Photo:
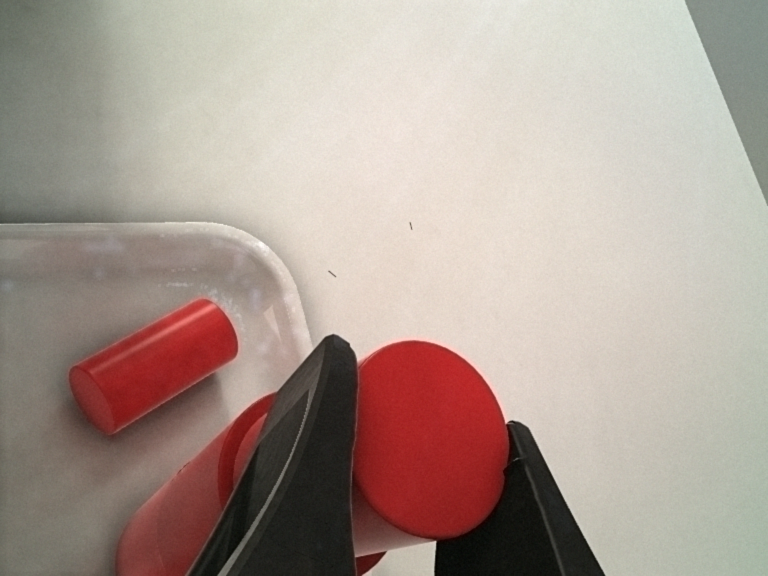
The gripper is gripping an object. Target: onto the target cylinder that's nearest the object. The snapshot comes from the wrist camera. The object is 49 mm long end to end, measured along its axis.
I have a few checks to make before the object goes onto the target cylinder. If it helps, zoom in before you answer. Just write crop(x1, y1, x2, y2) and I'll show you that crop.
crop(150, 216, 510, 576)
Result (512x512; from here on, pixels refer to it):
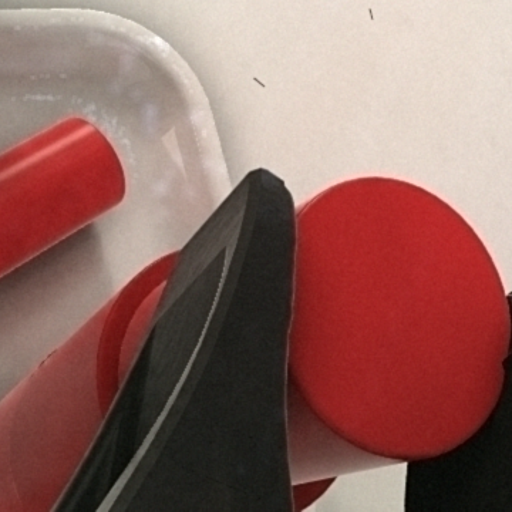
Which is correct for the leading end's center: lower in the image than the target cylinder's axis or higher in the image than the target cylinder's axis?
lower
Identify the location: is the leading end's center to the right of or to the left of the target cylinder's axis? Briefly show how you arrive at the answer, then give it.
Leading end at (224, 377), target cylinder at (235, 378)
Gap along the axis ≈ 2.5 mm
Pushed straight on, it lands at (218, 382)
Its miss has a component of 17.7 px to the left
Scale that way ≈ 5.96 px/mm
Offset = 17.7 / 5.96 = 3.0 mm
=> left
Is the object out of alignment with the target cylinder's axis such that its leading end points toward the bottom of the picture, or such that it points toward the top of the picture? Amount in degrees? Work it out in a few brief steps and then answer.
Leading end at (224, 377)
30 mm back along its center line: (322, 341)
If it were straight, that would be at (314, 318)
The difference has a component of 20.4 px toward the bottom of the picture
At about 7.12 px/mm, that's 20.4 / 7.12 = 2.9 mm
Its tail end leans asin(2.9 / 30) = 6° that way, so its leading end points toward the top of the picture
=> 6° up
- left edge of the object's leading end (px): (117, 360)
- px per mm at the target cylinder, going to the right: 5.9
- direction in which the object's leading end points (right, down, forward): [-0.50, 0.34, 0.79]
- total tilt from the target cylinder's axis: 6°
